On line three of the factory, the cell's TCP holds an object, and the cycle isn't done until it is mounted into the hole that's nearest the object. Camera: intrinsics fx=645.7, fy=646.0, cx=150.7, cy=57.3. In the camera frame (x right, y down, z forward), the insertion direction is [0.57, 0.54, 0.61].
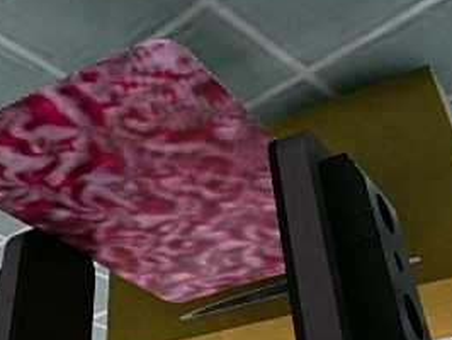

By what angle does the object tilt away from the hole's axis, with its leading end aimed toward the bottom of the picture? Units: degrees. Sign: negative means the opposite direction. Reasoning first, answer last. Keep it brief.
Leading end at (271, 277)
50 mm back along its center line: (152, 192)
If it were straight, that would be at (154, 191)
The difference has a component of 2.2 px toward the bottom of the picture
At about 5.19 px/mm, that's 2.2 / 5.19 = 0.4 mm
Its tail end leans asin(0.4 / 50) = 0° that way
=> 0
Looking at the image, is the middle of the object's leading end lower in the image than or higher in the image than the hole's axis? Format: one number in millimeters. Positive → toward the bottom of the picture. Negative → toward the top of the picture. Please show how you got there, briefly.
Leading end at (271, 277), hole at (289, 286)
Gap along the axis ≈ 9.1 mm
Pushed straight in, it lands at (288, 289)
Its miss has a component of 2.7 px toward the bottom of the picture
Scale that way ≈ 4.04 px/mm
Offset = 2.7 / 4.04 = 0.7 mm
=> 0.7
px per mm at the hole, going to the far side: 3.6
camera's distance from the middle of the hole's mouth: 17.6 cm
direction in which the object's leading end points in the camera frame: [0.58, 0.54, 0.61]
